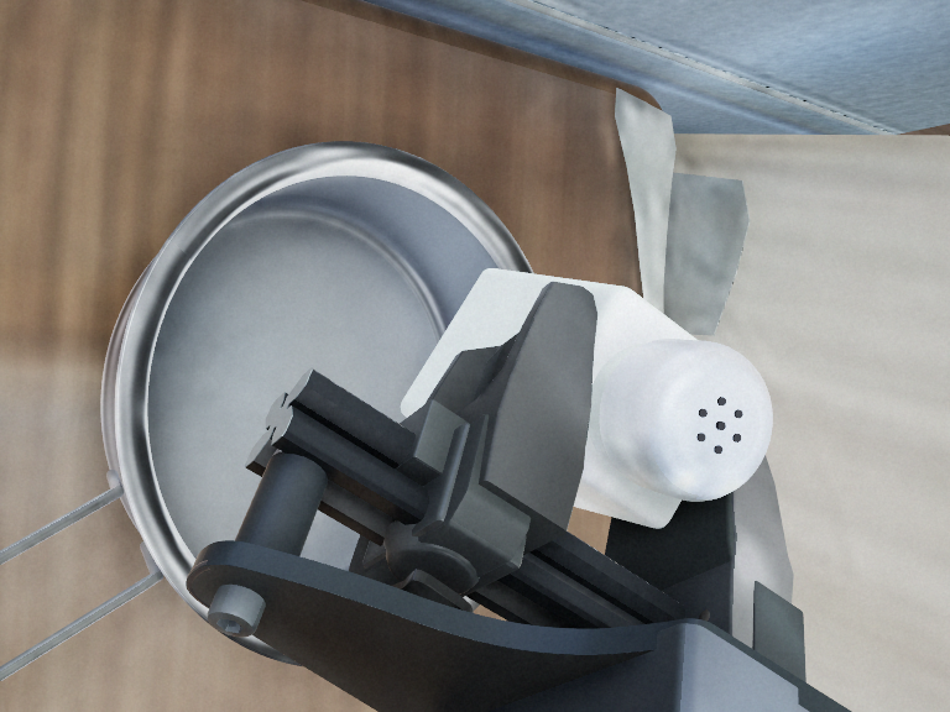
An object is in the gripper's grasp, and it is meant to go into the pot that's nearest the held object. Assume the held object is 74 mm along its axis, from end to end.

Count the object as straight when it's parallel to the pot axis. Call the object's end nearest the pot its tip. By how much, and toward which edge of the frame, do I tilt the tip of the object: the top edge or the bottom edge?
5° toward the bottom edge
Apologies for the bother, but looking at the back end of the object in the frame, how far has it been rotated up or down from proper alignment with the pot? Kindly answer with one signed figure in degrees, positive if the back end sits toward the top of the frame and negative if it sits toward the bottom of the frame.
-5°
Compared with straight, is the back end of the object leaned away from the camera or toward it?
Toward the camera
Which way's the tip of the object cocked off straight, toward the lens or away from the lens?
Away
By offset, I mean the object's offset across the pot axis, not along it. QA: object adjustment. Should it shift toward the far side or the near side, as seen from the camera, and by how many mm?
Near side, 23.8 mm
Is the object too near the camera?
No
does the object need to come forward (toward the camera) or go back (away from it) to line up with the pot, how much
forward, 23.8 mm
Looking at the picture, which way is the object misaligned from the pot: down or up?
Up
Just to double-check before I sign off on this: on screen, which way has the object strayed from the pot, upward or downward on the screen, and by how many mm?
Upward, 4.9 mm
